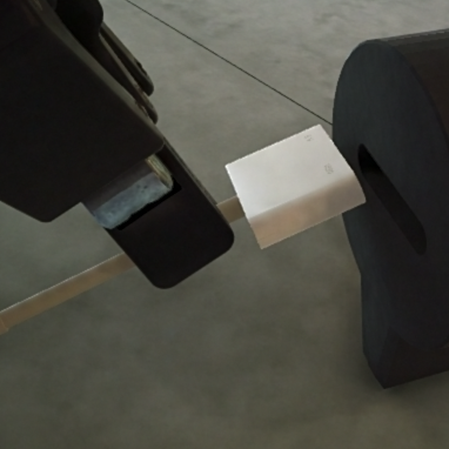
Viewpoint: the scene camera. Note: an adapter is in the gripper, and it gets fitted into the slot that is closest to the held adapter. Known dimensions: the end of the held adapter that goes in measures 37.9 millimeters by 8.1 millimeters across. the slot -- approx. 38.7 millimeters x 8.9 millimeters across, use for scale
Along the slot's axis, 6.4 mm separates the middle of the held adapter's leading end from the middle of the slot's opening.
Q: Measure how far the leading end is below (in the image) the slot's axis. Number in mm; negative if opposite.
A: -10.8
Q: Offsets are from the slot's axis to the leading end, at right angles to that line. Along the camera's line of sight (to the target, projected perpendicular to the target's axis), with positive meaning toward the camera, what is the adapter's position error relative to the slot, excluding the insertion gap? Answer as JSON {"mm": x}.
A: {"mm": -9.7}
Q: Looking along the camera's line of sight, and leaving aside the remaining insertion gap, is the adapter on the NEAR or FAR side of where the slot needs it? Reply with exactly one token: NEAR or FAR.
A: FAR
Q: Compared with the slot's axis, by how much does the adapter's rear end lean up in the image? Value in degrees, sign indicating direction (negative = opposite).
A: -13
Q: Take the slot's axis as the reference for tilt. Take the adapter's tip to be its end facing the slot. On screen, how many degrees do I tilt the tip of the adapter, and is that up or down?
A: 13°, down
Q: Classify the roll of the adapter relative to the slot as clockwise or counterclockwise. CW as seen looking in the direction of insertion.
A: counterclockwise
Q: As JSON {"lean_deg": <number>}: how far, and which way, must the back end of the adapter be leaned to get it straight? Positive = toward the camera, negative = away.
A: {"lean_deg": 15}
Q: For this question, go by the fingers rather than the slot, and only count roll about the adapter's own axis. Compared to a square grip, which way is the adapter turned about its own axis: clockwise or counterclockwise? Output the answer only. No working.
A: counterclockwise
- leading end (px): [341, 160]
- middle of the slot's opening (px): [389, 197]
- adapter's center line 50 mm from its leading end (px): [148, 246]
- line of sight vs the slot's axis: 68°
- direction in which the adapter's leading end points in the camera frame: [0.91, -0.41, 0.11]
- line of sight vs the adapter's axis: 85°
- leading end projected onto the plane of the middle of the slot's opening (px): [366, 156]
